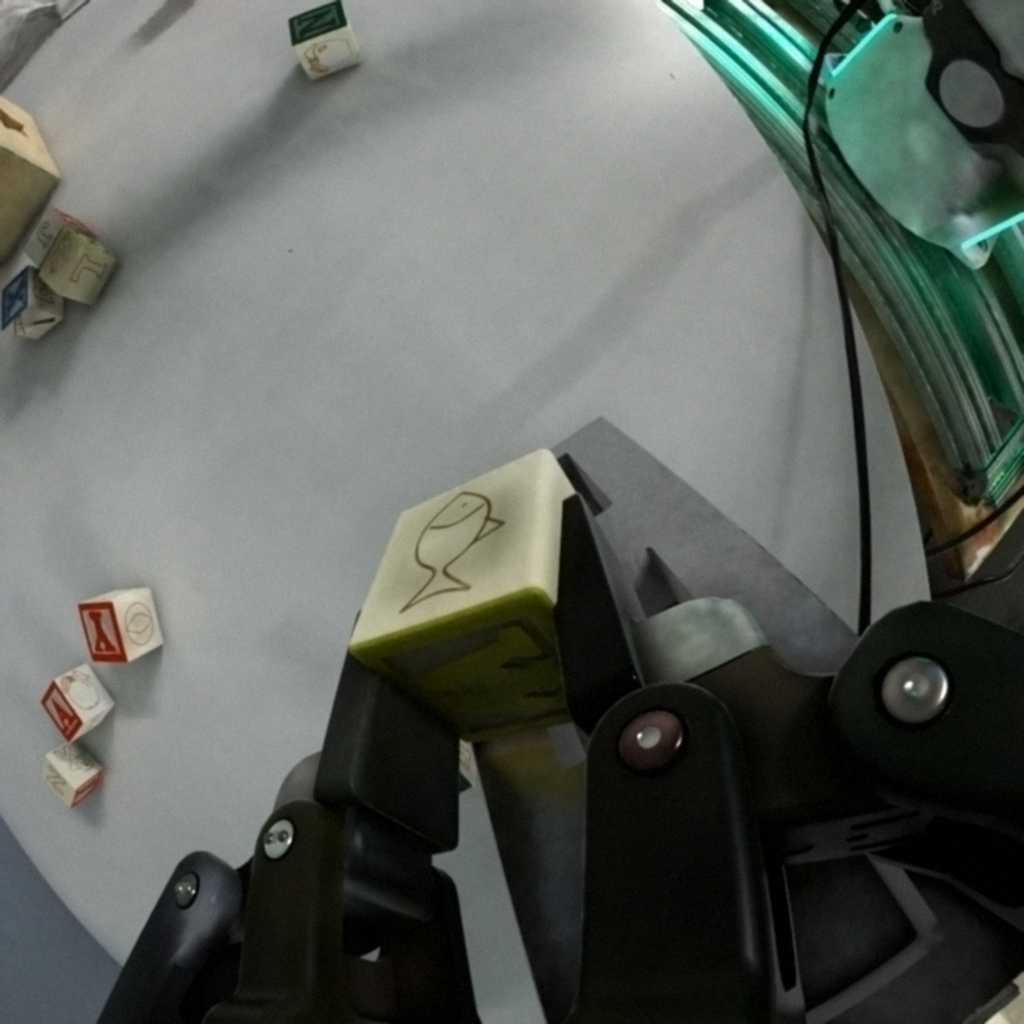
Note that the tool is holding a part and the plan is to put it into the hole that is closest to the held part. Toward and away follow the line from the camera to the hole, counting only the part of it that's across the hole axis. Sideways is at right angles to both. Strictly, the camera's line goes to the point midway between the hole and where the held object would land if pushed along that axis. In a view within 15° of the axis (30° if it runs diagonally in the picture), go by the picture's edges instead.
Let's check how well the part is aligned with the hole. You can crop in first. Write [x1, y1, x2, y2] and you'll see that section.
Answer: [380, 380, 910, 910]
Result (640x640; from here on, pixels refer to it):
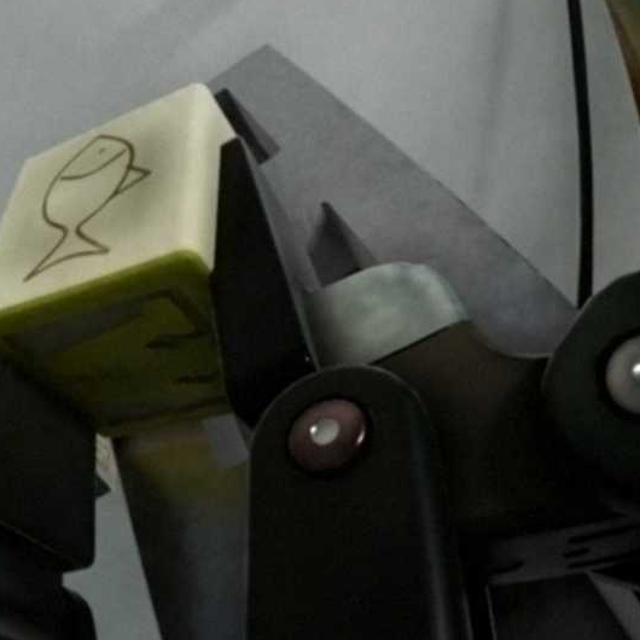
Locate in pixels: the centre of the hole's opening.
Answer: (282, 323)
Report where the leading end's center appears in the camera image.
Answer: (203, 332)
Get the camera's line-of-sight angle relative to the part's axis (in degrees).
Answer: 45°
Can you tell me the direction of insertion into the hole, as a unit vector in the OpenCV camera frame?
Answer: [0.51, 0.70, 0.51]
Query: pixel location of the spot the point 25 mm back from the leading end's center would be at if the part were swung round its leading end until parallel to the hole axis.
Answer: (106, 222)
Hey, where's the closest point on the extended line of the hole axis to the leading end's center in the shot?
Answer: (276, 315)
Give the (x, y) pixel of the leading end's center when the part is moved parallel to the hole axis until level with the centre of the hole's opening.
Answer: (209, 339)
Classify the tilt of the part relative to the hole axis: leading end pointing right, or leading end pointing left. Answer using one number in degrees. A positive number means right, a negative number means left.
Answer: -1
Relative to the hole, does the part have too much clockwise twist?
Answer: Yes.
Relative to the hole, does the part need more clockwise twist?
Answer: No.
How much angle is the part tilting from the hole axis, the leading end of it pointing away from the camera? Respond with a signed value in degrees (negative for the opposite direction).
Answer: -1
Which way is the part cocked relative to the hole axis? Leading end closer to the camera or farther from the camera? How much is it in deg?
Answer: closer, 1°
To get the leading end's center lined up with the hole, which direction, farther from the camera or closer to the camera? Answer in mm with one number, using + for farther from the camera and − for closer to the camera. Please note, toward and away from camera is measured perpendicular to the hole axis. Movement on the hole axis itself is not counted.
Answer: -6.4
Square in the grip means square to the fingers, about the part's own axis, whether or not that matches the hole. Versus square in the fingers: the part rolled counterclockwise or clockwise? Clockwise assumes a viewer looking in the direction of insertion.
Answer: clockwise
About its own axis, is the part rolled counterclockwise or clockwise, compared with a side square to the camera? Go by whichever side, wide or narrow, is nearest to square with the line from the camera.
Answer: clockwise
